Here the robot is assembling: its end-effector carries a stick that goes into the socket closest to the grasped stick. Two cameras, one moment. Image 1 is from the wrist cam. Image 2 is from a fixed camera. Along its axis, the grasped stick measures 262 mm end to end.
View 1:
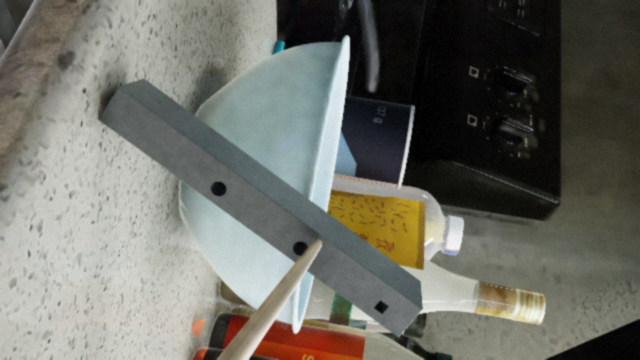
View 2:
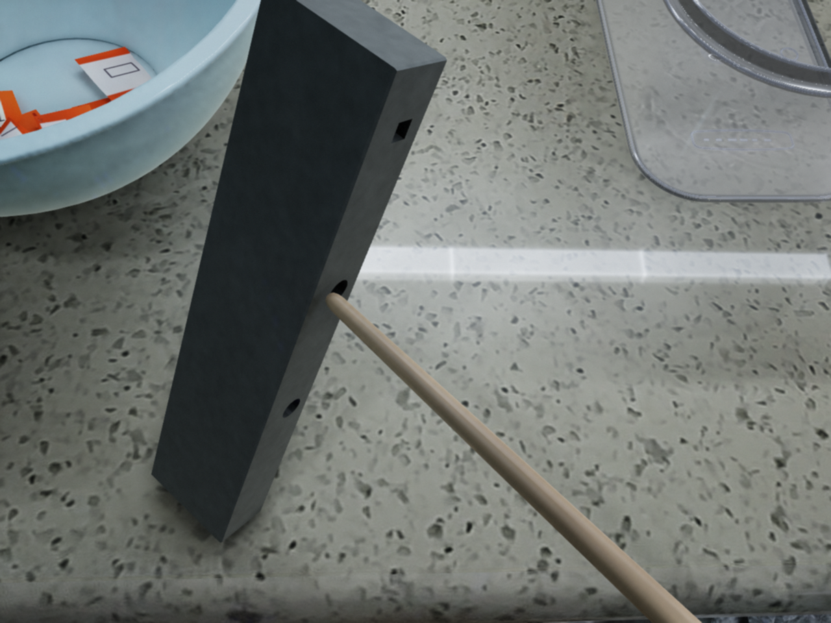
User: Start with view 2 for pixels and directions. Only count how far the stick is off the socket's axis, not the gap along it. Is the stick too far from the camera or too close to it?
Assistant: Too close to the camera, by 8 mm.
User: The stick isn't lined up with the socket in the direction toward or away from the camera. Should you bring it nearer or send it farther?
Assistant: Farther
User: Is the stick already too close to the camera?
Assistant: Yes
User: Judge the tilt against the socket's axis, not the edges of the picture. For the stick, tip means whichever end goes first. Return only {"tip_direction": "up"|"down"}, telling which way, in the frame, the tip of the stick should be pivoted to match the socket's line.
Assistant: {"tip_direction": "down"}
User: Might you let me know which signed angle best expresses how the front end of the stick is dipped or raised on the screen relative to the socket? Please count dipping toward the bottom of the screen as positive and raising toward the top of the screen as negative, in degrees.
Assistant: -4°
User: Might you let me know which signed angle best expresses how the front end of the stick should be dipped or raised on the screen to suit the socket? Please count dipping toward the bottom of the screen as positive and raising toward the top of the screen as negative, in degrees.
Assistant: +4°
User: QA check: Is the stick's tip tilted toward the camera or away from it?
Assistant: The tip is tilted 5° toward the camera.
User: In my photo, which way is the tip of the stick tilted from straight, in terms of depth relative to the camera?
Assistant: Toward the camera
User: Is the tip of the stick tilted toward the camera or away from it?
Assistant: toward
